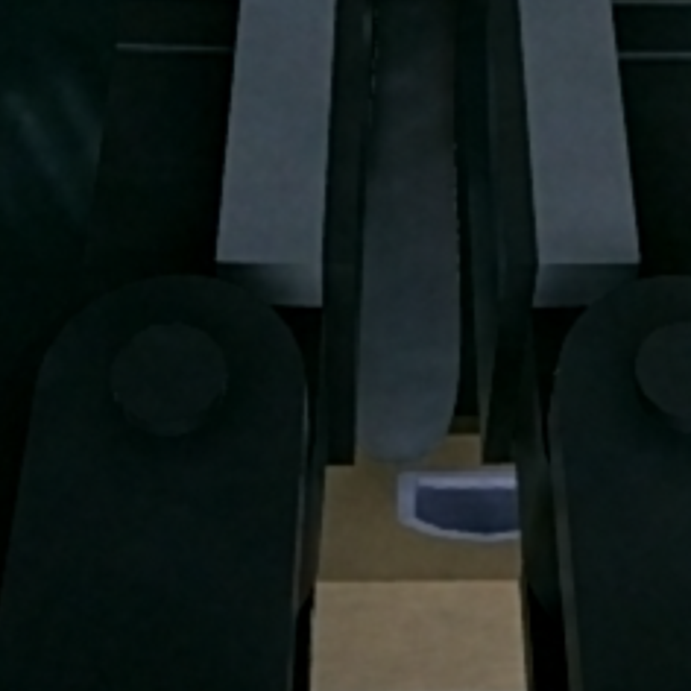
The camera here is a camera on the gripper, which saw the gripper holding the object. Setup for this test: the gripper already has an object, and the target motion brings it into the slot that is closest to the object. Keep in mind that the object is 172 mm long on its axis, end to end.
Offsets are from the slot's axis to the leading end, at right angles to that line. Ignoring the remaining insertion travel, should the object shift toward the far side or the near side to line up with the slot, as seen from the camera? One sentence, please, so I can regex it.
It should shift toward the near side.
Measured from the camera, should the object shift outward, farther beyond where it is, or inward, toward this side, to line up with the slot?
Inward
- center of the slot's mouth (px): (484, 506)
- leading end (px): (398, 455)
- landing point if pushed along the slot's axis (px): (397, 469)
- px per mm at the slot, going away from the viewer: 8.9
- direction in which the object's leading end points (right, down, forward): [-0.10, 0.57, 0.82]
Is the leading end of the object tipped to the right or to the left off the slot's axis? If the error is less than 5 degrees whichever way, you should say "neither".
neither
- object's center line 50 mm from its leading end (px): (411, 207)
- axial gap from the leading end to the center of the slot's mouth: 4 mm
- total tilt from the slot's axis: 1 degree
